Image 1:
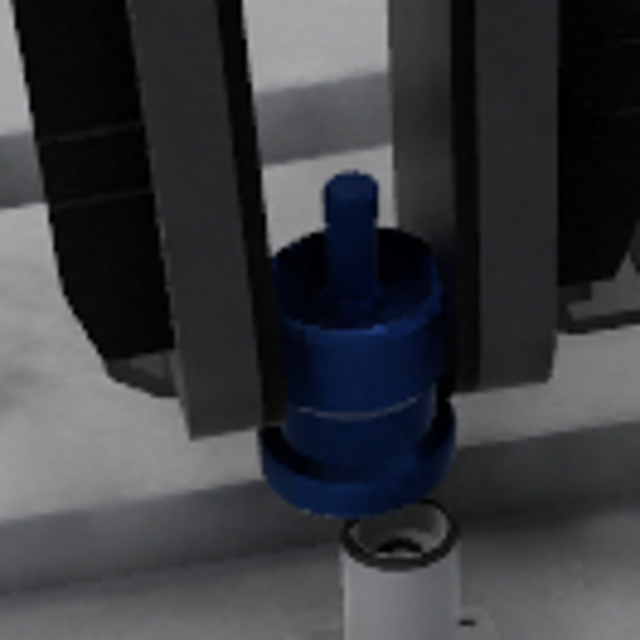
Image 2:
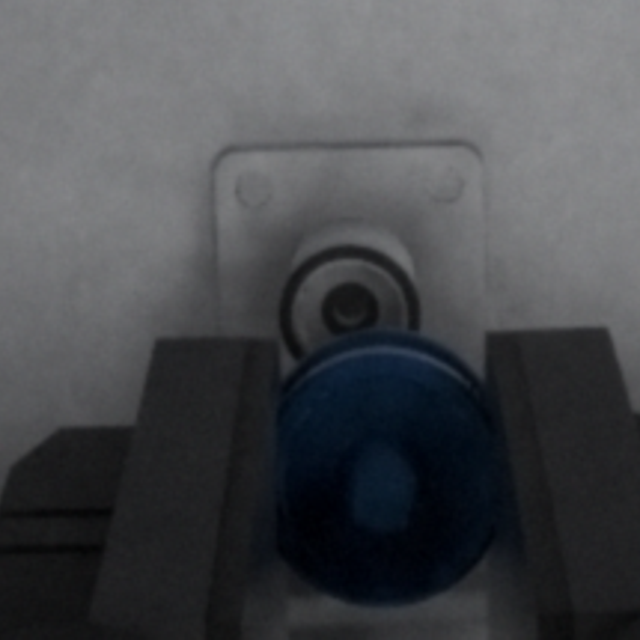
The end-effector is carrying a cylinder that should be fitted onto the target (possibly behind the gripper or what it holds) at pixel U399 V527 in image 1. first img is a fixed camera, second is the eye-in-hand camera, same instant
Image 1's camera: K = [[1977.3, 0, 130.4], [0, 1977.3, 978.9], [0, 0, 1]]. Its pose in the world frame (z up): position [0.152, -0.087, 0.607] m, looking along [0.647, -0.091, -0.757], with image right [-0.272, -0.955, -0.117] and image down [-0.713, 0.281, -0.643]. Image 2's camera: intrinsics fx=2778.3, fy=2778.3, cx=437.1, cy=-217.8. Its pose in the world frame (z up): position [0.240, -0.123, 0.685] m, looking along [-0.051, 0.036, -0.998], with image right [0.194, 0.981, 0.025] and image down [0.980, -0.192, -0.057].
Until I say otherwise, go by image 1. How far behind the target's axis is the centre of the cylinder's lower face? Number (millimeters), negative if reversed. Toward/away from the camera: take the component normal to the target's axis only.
7.3

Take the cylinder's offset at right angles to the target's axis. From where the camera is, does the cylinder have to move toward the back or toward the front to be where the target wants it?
front

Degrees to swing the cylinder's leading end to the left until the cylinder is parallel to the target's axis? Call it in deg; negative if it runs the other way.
-1

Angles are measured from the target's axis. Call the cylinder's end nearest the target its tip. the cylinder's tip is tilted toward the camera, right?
no

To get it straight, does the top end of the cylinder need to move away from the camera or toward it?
Away

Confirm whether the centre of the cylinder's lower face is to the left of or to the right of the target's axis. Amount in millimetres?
left, 2.9 mm
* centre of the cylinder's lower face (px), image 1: (357, 457)
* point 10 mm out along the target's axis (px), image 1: (397, 407)
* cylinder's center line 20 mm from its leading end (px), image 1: (351, 215)
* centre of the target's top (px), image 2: (349, 317)
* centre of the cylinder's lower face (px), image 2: (380, 449)
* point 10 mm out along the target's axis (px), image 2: (348, 341)
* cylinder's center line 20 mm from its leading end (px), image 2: (381, 492)
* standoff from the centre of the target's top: 1.0 mm
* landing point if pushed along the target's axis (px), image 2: (380, 446)
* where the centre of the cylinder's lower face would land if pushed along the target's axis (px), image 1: (357, 469)

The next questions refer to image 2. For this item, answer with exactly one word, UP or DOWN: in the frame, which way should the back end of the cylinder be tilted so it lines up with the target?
DOWN

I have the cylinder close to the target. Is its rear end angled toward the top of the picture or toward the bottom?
Top
